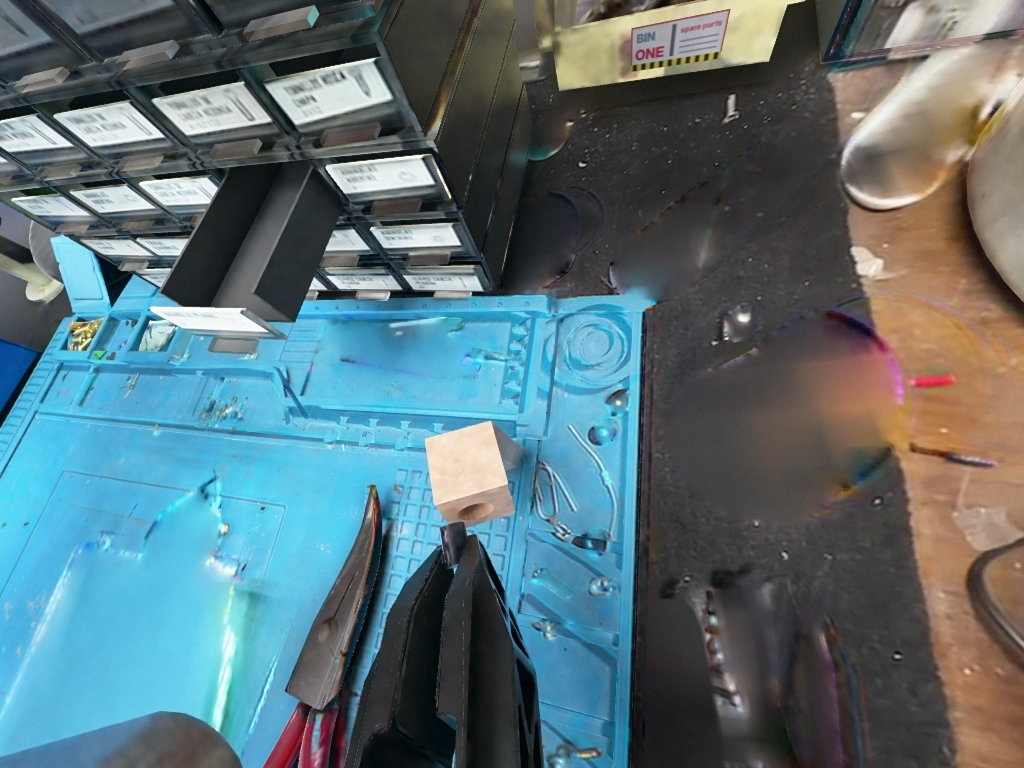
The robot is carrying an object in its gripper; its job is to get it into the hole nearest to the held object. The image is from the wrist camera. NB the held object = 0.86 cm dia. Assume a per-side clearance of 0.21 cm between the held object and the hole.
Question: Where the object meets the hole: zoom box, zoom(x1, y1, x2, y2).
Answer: zoom(380, 460, 520, 600)
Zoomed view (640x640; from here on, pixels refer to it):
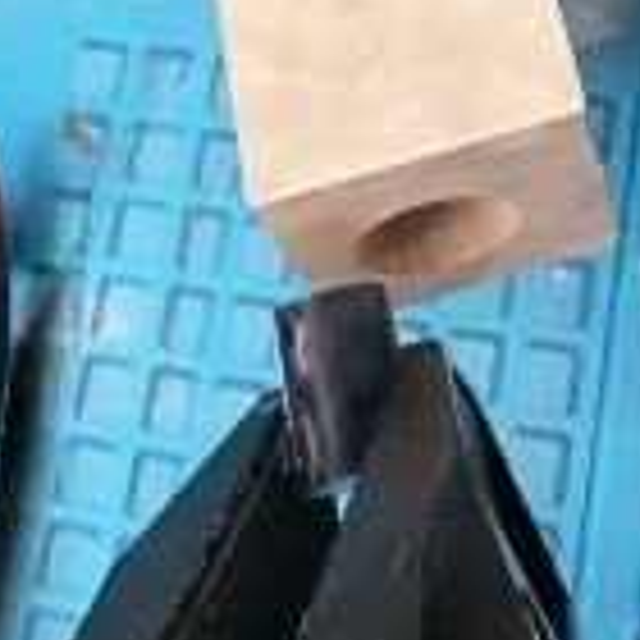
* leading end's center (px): [328, 301]
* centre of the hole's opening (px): [436, 236]
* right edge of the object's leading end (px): [387, 286]
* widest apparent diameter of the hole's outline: 174 px
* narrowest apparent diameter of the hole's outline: 68 px
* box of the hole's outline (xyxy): [351, 196, 520, 275]
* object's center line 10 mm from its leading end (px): [355, 444]
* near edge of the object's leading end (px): [325, 290]
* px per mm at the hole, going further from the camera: 5.3
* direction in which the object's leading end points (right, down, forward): [-0.26, -0.85, 0.46]
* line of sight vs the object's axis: 79.5°
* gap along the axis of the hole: 3 mm
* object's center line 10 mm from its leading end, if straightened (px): [351, 439]
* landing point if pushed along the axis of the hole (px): [322, 261]

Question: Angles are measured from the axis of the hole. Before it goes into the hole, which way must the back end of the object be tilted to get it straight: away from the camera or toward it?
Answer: The back end must be tilted 10.9° toward the camera.

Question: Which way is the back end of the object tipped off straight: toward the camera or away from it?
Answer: The back end is tipped away from the camera.
